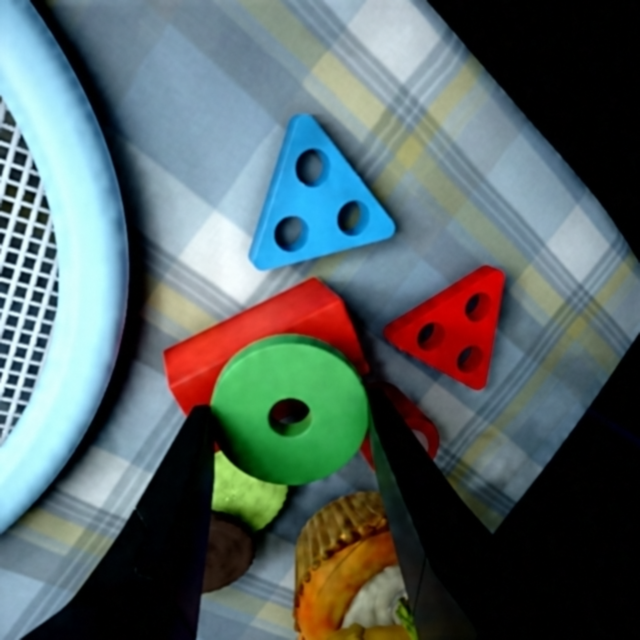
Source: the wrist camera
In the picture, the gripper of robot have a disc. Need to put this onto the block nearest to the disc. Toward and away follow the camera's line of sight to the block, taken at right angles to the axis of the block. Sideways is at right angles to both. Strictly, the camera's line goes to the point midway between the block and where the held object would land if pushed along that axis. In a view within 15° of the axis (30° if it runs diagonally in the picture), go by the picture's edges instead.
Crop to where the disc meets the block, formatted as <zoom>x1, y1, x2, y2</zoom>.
<zoom>160, 230, 500, 570</zoom>
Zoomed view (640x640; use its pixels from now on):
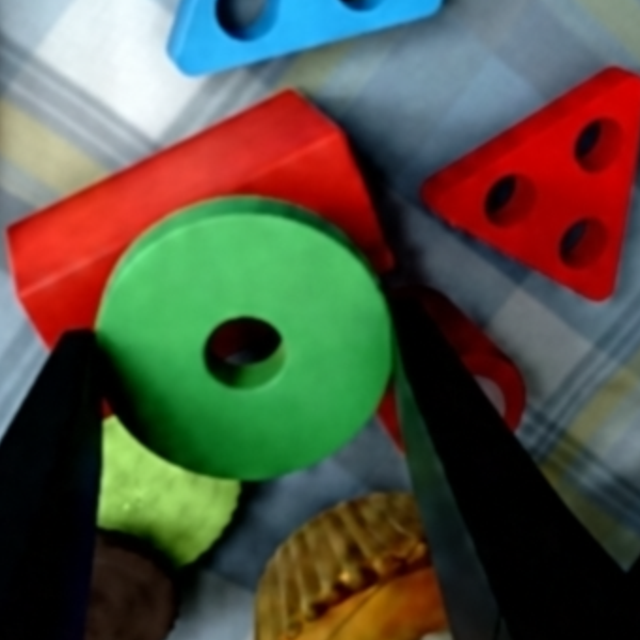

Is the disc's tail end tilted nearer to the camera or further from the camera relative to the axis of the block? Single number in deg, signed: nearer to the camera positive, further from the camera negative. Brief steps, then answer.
Leading end at (245, 329)
10 mm back along its center line: (245, 361)
If it were straight, that would be at (263, 361)
The difference has a component of 7.8 px nearer to the camera
At about 5.8 px/mm, that's 7.8 / 5.8 = 1.3 mm
Its tail end leans asin(1.3 / 10) = 7° that way, so its leading end points further from the camera
Answer: 7

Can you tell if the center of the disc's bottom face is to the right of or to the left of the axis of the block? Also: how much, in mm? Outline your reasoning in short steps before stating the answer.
Leading end at (245, 329), block at (217, 281)
Gap along the axis ≈ 16.7 mm
Pushed straight on, it lands at (218, 282)
Its miss has a component of 0.2 px to the right
Scale that way ≈ 6.02 px/mm
Offset = 0.2 / 6.02 = 0.0 mm
Answer: 0.0 mm

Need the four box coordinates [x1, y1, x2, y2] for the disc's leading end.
[99, 194, 387, 452]

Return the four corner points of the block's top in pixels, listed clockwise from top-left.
(11, 294), (344, 127), (399, 269), (93, 431)

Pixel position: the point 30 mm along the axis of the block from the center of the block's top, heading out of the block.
(268, 371)

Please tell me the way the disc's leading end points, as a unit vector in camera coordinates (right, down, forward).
[-0.05, -0.32, 0.95]

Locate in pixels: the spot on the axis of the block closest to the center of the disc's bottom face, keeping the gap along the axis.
(243, 327)
